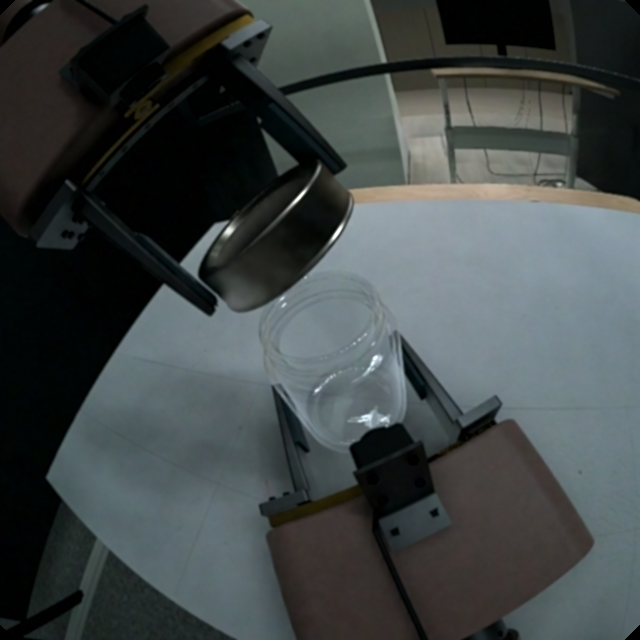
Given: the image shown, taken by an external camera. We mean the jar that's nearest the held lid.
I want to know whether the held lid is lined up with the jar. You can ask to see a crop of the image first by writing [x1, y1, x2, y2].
[150, 110, 480, 440]
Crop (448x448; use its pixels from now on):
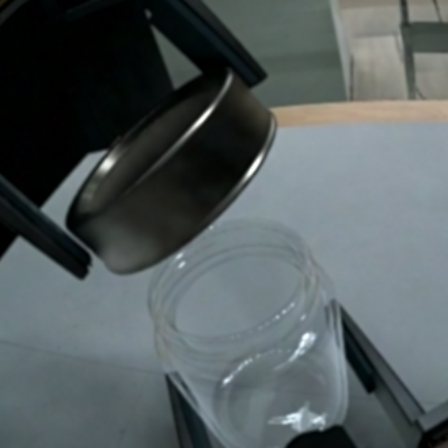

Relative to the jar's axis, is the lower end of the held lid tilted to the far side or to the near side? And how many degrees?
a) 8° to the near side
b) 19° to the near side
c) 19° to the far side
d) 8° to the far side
a

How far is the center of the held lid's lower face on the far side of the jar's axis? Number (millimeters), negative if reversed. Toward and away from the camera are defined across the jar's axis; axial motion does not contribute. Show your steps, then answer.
Lower end at (183, 184), jar at (225, 271)
Gap along the axis ≈ 31.8 mm
Pushed straight on, it lands at (212, 253)
Its miss has a component of 22.0 px to the far side
Scale that way ≈ 1.81 px/mm
Offset = 22.0 / 1.81 = 12.2 mm
So: 12.2

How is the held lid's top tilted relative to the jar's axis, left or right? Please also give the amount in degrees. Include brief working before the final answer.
Lower end at (183, 184)
20 mm back along its center line: (141, 142)
If it were straight, that would be at (161, 131)
The difference has a component of 23.1 px left
At about 3.28 px/mm, that's 23.1 / 3.28 = 7.0 mm
Its top leans asin(7.0 / 20) = 20° that way, so its lower end points right
So: Left, 20°
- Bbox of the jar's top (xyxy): [147, 216, 312, 344]
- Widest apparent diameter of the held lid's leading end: 226 px
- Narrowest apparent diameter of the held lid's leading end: 79 px
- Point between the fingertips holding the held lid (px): (169, 169)
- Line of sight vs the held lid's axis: 71°
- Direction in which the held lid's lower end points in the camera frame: [0.61, 0.56, 0.56]
